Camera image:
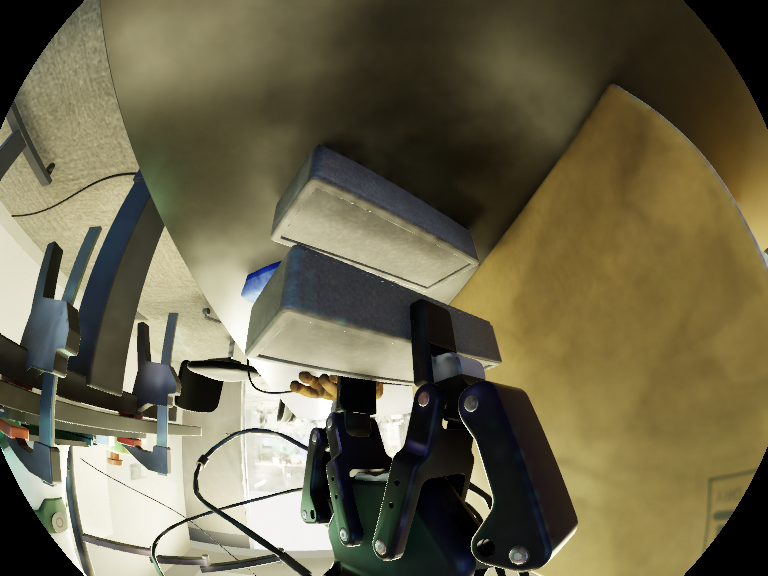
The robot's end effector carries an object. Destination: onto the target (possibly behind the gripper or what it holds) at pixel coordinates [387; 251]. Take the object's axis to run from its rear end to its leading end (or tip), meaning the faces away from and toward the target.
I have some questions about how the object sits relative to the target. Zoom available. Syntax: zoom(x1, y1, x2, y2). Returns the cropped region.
zoom(200, 110, 580, 490)
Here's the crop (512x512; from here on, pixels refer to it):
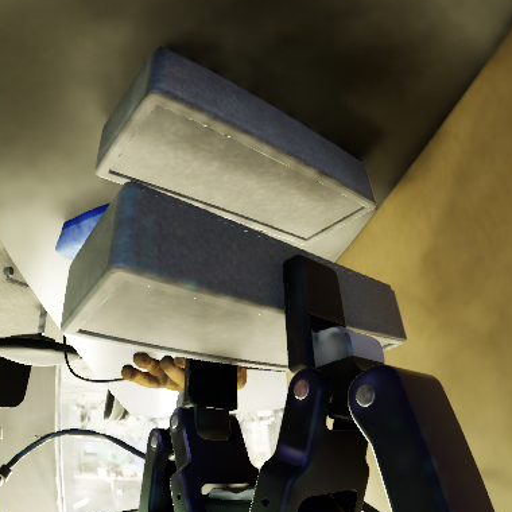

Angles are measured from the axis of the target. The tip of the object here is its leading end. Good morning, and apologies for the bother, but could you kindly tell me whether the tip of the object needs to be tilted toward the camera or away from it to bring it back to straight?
Toward

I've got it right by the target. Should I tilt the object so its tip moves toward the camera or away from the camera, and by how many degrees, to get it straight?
Tip toward the camera, 6.0°
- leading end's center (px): [251, 275]
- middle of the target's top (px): [252, 189]
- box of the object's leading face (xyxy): [71, 175, 392, 324]
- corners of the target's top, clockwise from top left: [151, 86], [381, 206], [306, 247], [90, 175]
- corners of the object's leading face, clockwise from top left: [128, 175], [392, 284], [313, 324], [71, 259]
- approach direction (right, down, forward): [-0.08, -0.88, 0.46]
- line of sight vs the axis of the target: 55.1°
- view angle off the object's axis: 61.7°
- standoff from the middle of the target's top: 39.9 mm
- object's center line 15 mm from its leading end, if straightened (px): [255, 312]
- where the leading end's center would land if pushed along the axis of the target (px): [243, 190]
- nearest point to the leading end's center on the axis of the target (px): [261, 274]
